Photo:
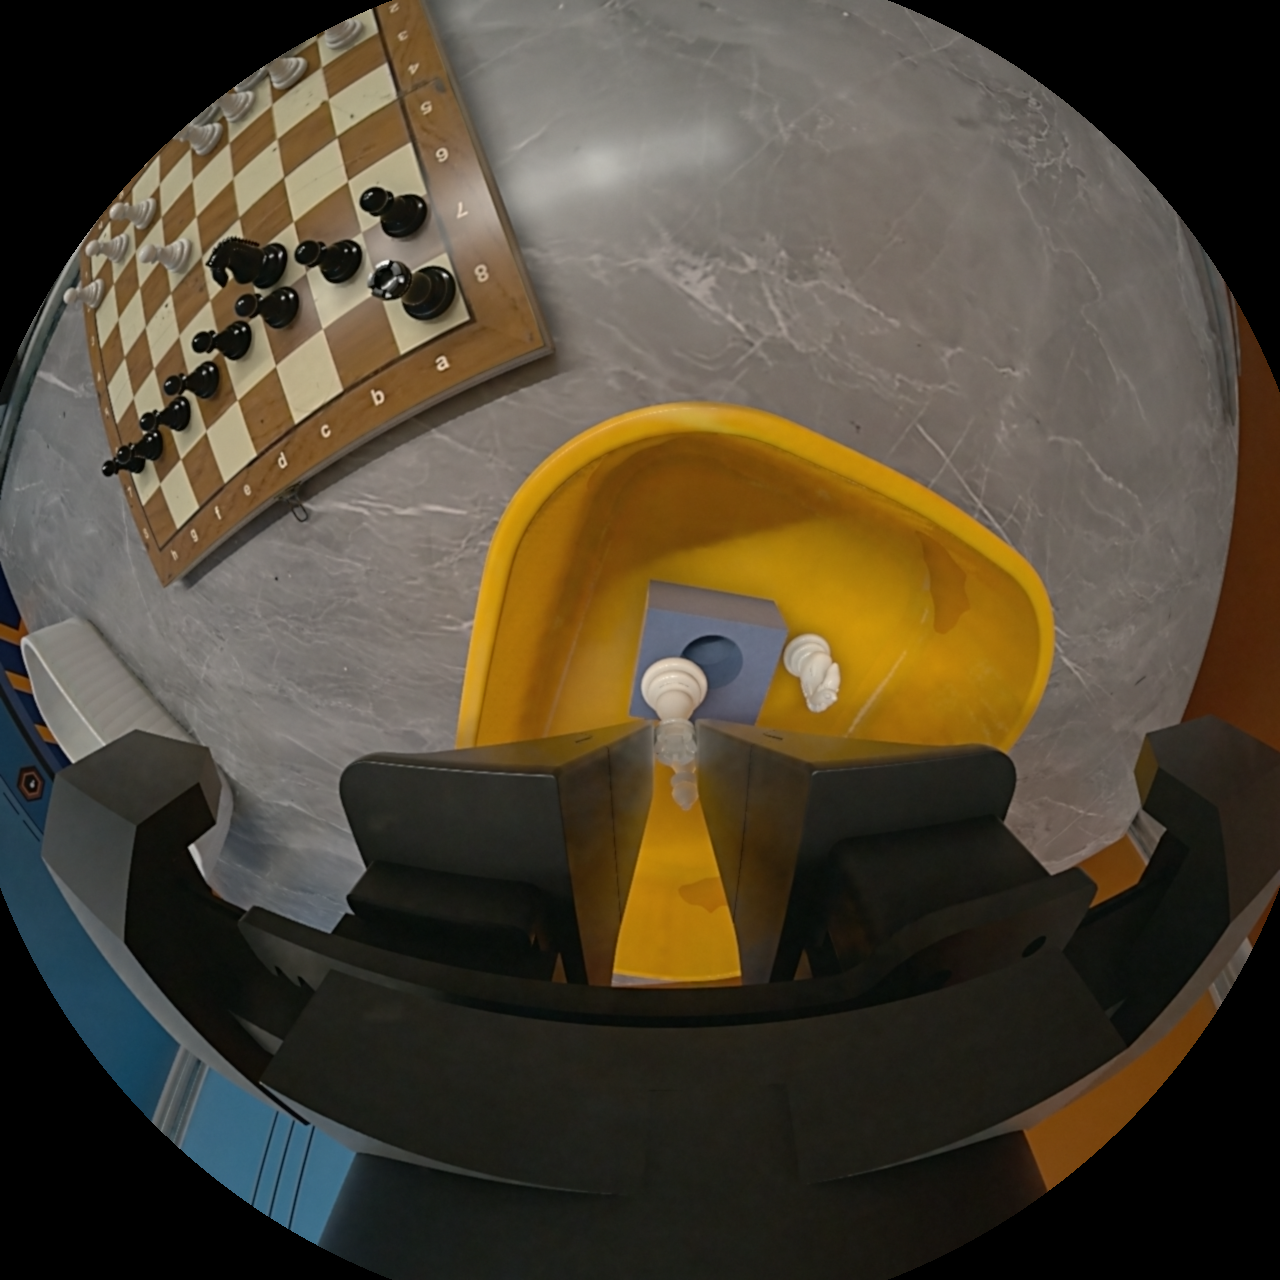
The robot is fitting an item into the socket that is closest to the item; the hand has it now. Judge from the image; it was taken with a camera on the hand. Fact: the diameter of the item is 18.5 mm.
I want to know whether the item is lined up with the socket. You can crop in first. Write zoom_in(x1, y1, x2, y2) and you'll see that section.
zoom_in(580, 460, 840, 720)
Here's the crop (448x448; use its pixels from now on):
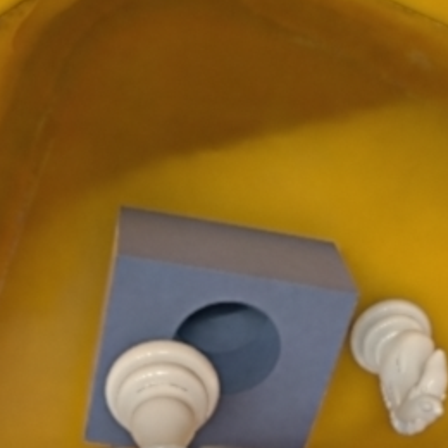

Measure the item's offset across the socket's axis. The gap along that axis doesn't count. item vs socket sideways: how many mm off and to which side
12 mm, left

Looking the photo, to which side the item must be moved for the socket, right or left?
Right

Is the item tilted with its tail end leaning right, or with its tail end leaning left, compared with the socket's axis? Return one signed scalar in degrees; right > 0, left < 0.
0

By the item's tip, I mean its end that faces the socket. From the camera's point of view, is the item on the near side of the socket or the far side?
The near side.

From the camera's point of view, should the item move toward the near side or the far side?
Toward the far side.

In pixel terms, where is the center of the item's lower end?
[162, 385]

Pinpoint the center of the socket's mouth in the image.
[226, 349]

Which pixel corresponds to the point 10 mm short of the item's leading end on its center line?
[162, 421]

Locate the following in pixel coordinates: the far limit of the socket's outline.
[229, 395]

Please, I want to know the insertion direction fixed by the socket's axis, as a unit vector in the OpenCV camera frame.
[0.04, -0.49, 0.87]

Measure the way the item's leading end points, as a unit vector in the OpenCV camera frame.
[0.05, -0.49, 0.87]

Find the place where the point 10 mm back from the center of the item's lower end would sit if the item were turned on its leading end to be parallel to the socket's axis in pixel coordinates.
[163, 421]

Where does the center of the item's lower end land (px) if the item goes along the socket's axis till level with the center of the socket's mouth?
[160, 327]

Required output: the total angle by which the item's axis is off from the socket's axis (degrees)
0
